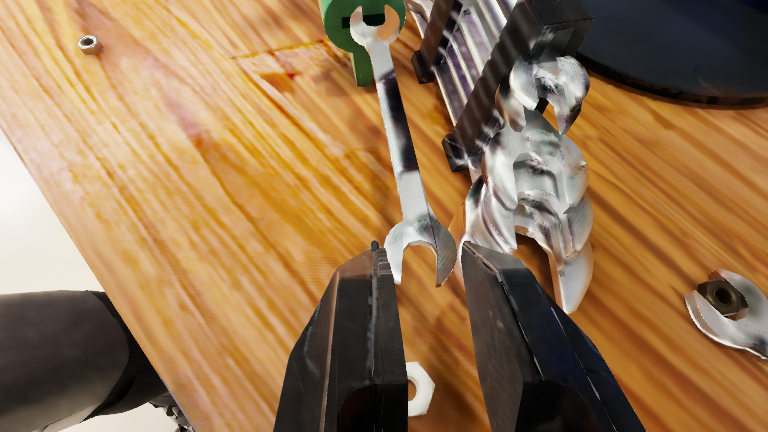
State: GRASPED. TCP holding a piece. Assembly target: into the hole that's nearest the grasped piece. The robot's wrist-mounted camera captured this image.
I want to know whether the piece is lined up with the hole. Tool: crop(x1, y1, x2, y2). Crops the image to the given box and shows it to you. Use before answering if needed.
crop(240, 0, 430, 190)
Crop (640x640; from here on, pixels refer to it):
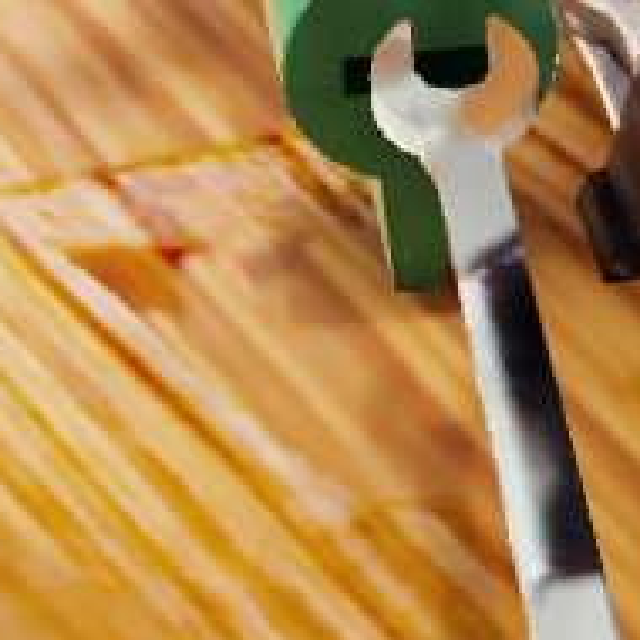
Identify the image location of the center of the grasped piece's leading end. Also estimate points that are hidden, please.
(444, 31)
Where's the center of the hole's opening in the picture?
(422, 70)
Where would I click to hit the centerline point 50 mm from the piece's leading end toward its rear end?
(525, 423)
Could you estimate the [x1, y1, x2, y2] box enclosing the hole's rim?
[342, 43, 503, 97]
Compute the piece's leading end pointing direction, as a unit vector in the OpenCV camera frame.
[-0.16, -0.90, 0.40]
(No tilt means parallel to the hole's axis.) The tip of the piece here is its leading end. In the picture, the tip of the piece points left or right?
right
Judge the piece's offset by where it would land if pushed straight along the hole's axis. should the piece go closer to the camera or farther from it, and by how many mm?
farther from the camera, 10.6 mm
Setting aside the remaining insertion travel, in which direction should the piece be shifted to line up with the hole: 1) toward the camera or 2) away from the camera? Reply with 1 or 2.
2
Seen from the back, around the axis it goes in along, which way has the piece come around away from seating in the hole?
Counterclockwise
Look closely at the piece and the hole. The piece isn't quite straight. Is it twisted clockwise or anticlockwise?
anticlockwise
